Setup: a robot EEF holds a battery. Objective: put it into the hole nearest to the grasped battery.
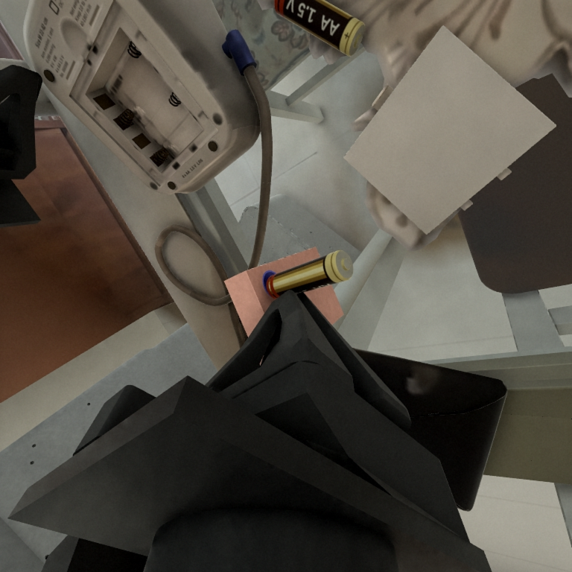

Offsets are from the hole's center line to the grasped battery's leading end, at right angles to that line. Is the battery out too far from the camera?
No
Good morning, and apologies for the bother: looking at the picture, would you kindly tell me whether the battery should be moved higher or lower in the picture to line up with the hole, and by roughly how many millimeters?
Higher, by 2 mm
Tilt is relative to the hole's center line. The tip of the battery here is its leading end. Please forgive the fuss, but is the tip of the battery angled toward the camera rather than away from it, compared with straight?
No
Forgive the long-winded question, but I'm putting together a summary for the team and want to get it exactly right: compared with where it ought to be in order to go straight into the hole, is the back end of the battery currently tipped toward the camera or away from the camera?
Toward
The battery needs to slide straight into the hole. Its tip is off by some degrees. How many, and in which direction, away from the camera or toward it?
8 degrees, away from the camera.
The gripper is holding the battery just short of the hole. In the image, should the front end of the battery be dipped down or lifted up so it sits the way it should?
down
